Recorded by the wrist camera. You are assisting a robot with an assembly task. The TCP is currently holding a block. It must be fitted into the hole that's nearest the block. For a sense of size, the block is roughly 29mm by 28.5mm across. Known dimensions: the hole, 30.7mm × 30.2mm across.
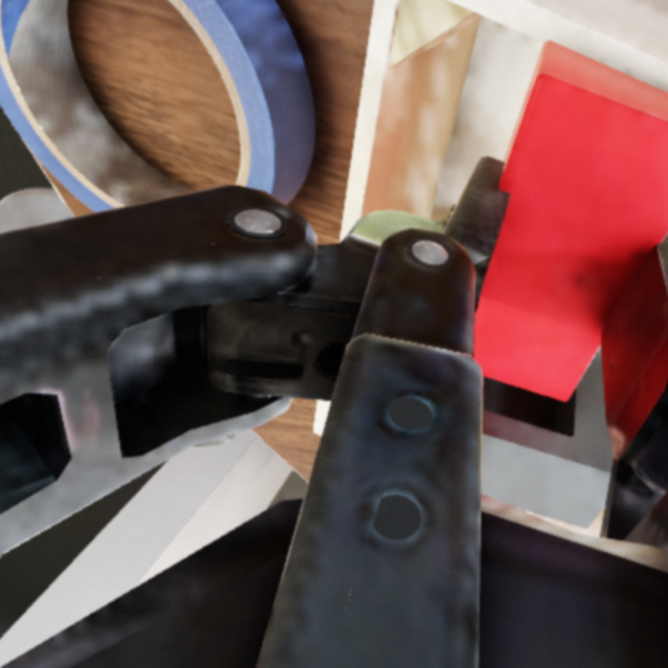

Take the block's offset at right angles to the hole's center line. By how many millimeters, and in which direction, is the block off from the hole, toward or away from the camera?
4 mm away from the camera

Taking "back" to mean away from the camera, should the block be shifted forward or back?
forward

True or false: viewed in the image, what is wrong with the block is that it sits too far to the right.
False

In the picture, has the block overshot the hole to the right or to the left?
It has overshot to the left.

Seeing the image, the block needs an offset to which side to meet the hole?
The right
